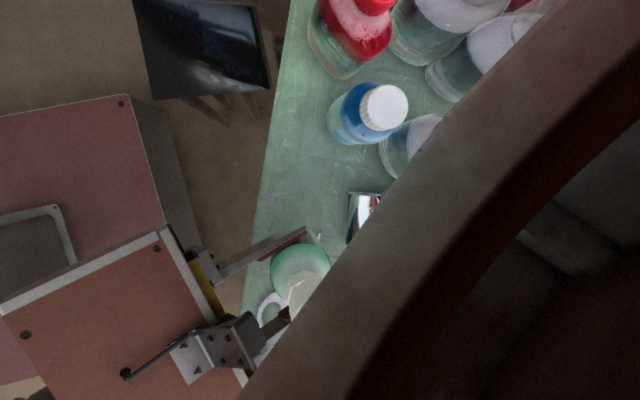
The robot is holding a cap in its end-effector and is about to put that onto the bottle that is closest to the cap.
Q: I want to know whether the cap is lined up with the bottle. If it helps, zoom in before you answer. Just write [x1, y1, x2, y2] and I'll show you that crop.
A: [260, 240, 370, 350]
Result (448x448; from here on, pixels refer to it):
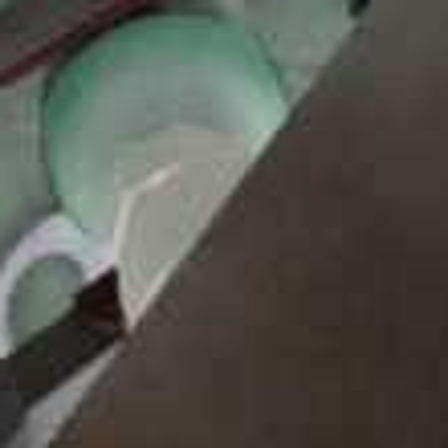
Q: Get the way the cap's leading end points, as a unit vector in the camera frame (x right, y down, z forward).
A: [-0.12, -0.06, 0.99]
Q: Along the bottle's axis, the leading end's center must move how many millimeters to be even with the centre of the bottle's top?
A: 17.0 mm
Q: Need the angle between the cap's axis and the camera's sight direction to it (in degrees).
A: 21
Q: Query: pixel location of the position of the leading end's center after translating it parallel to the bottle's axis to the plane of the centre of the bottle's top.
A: (215, 213)
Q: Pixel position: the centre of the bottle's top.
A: (194, 240)
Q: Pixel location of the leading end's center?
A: (230, 261)
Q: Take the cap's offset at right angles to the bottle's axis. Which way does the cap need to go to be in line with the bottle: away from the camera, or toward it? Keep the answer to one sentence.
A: It needs to go away from the camera.
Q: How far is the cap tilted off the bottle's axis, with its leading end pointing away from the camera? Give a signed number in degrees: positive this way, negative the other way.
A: 4
